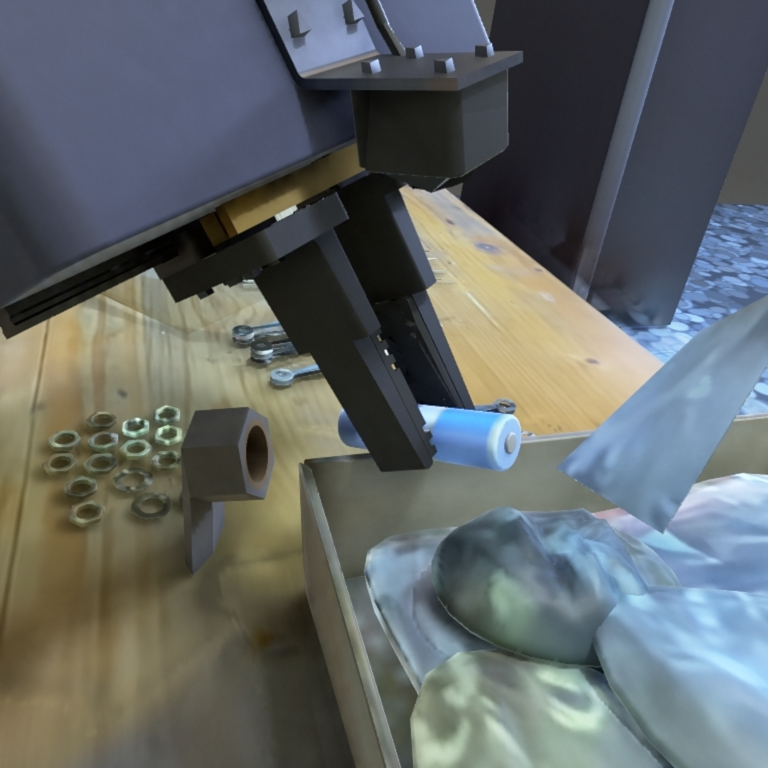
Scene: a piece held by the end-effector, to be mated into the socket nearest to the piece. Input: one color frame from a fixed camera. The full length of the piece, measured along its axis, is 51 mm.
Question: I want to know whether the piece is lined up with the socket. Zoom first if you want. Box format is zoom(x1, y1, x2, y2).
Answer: zoom(180, 240, 630, 690)
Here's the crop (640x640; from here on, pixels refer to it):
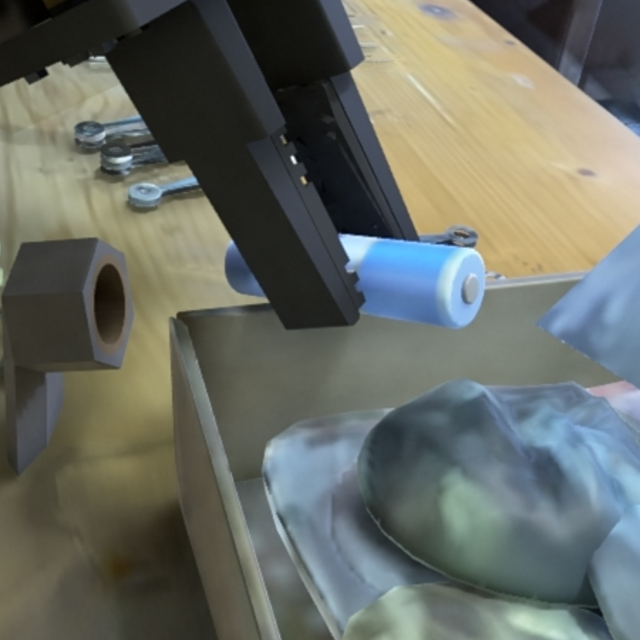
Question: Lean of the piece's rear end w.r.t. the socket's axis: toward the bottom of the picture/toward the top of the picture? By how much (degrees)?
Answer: 10° down
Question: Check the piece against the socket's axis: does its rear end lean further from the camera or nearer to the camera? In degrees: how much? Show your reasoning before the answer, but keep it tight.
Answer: If it were straight, the piece would be seen about 76° from end-on
It's seen about 51° from end-on
Its rear end leans 76 - 51 = 25° nearer to the camera, so its leading end points further from the camera
Final answer: 25° nearer
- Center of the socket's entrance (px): (110, 304)
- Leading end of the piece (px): (245, 259)
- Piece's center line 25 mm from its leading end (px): (347, 273)
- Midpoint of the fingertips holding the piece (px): (354, 284)
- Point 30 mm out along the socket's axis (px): (248, 296)
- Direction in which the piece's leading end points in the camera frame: [-0.80, -0.08, 0.60]
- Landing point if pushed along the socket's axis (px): (106, 268)
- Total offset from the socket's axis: 7.6 mm
